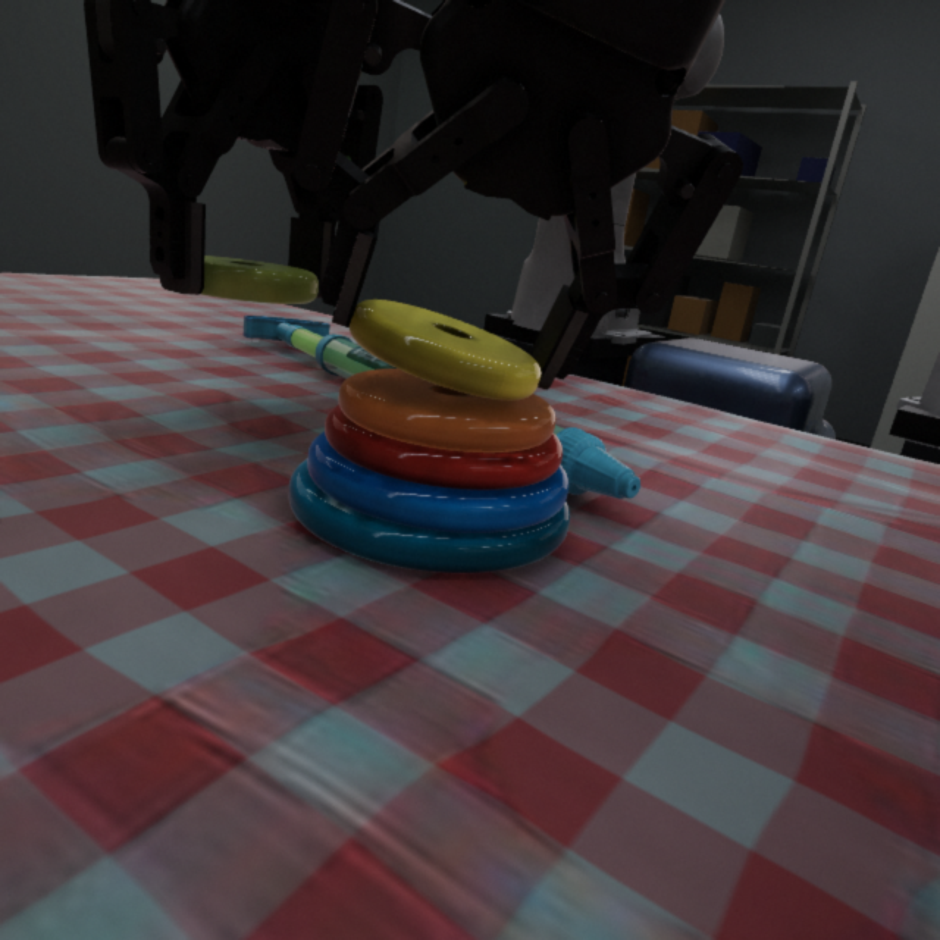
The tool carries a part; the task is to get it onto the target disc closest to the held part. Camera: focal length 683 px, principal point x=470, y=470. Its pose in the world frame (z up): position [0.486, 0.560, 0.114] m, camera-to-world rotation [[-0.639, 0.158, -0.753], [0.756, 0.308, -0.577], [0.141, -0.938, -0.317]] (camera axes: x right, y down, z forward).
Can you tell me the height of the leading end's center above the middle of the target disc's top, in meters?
0.0109 m
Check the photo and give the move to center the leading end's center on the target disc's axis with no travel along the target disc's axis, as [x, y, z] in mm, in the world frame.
[-7.3, 0.4, 0.0]
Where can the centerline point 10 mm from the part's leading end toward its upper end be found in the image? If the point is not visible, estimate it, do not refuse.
x=449, y=340
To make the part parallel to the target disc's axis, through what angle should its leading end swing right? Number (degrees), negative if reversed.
11.4
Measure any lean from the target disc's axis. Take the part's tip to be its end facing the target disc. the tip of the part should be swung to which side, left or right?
right
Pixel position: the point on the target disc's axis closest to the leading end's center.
x=454, y=364
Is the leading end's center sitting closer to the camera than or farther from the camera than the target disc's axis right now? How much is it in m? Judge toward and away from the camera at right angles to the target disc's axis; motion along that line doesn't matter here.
Can't tell exactly from this view: somewhere between 0.0140 m closer and 0.0010 m closer. A closer look or another angle would help.
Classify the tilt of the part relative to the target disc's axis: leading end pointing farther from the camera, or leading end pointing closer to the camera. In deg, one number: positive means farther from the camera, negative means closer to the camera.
2.0
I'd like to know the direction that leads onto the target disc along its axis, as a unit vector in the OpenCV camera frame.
[-0.14, 0.94, 0.32]
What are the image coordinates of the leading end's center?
x=441, y=364
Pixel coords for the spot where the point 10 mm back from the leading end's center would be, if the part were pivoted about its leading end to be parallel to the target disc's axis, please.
x=444, y=339
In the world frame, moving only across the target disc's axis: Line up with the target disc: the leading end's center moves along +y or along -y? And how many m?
+y, 0.0004 m
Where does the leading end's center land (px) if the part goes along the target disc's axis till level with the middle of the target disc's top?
x=437, y=391
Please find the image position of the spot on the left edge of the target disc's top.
x=346, y=376
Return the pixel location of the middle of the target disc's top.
x=450, y=390
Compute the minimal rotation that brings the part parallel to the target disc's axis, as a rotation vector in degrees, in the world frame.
[10, 6, 0]
